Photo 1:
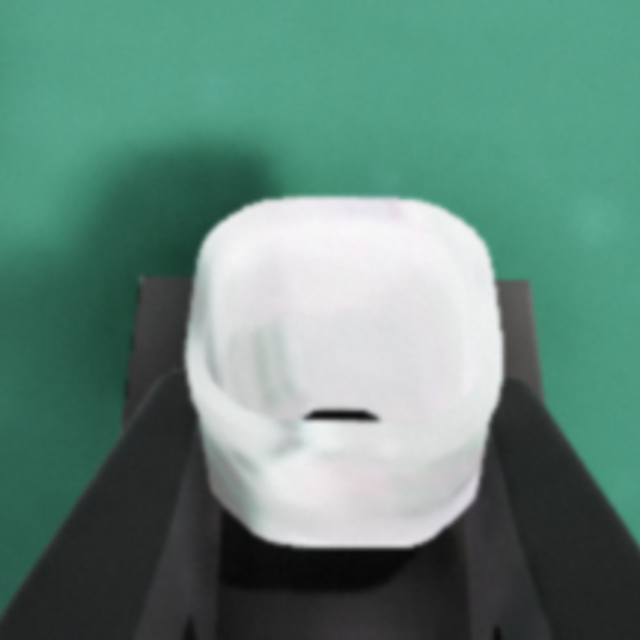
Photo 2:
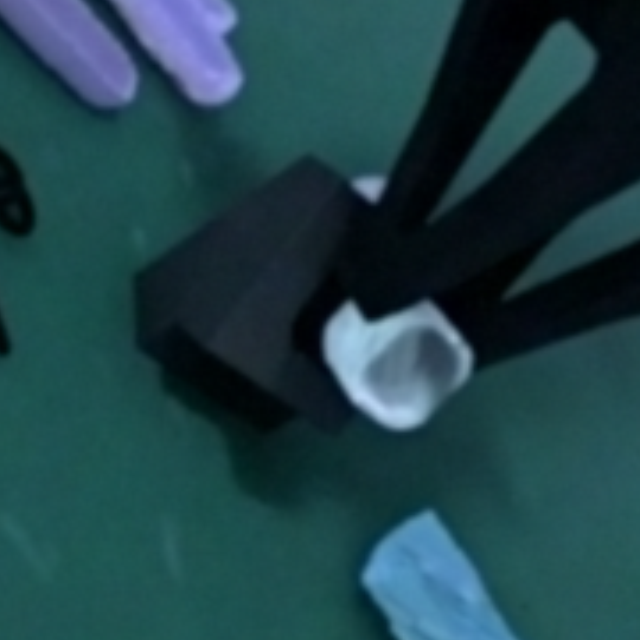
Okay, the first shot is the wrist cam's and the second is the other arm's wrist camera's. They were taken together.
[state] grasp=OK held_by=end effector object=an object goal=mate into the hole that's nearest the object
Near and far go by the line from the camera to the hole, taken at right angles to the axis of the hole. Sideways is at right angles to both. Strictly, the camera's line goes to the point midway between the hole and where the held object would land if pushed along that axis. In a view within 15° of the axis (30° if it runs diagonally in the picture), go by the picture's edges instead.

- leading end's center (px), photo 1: (341, 447)
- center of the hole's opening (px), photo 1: (300, 467)
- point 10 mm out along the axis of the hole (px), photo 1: (297, 417)
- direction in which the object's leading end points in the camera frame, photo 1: [0.05, 0.73, 0.68]
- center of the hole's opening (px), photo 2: (346, 321)
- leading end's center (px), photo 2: (374, 323)
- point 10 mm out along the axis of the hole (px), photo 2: (373, 343)
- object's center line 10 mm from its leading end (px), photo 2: (396, 353)
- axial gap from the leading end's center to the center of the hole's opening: 11 mm
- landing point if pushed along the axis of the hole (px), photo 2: (344, 300)
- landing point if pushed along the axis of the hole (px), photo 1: (341, 500)
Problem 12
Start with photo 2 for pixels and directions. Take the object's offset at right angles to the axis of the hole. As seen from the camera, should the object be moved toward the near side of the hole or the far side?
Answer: far
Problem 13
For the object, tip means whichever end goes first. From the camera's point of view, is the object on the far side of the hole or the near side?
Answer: The near side
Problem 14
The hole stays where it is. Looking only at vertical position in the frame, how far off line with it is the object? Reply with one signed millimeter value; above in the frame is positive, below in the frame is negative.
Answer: +3 mm
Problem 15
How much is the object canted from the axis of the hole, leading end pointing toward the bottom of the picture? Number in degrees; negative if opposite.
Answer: -10
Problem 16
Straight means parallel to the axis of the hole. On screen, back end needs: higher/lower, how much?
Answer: Higher, 10°
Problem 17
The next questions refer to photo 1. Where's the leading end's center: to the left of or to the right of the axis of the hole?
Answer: right
